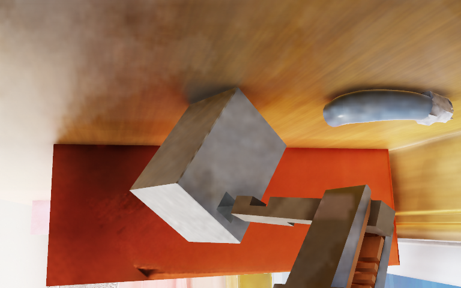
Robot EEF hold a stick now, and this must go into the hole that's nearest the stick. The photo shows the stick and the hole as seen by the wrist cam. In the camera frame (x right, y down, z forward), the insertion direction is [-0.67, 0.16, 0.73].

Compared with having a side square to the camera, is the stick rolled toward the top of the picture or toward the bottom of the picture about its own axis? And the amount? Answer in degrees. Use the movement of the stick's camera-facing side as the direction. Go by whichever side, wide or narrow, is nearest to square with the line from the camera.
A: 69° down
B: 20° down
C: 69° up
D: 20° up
D
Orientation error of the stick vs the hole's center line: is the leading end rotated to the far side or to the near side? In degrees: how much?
Far side, 3°
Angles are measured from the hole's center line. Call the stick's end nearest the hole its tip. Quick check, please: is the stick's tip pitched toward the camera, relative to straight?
No
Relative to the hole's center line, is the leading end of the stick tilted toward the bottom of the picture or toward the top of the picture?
Up
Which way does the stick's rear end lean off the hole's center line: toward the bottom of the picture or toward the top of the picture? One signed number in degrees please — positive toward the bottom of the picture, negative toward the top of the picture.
5
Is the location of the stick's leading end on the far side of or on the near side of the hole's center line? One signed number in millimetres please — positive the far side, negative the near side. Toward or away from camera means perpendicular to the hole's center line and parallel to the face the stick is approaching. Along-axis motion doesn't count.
-0.2
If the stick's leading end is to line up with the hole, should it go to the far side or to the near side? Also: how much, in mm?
Far side, 0.2 mm
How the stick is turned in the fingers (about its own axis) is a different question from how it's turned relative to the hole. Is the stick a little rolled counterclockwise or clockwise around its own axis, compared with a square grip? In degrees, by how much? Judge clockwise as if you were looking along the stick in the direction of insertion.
Counterclockwise, 17°
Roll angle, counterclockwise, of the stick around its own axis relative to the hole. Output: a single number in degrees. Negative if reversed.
14
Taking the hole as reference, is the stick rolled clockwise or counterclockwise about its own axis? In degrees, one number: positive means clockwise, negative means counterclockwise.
-14
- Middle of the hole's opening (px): [228, 207]
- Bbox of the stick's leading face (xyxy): [230, 195, 250, 221]
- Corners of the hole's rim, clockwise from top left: [226, 191], [240, 205], [230, 223], [216, 209]
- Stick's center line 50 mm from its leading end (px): [328, 214]
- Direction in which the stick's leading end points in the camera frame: [-0.62, 0.08, 0.78]
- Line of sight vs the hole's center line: 42°
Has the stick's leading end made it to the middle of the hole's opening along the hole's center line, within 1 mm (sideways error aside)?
No
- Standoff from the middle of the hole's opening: 8.7 mm
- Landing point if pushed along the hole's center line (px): [228, 209]
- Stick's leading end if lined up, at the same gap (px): [240, 206]
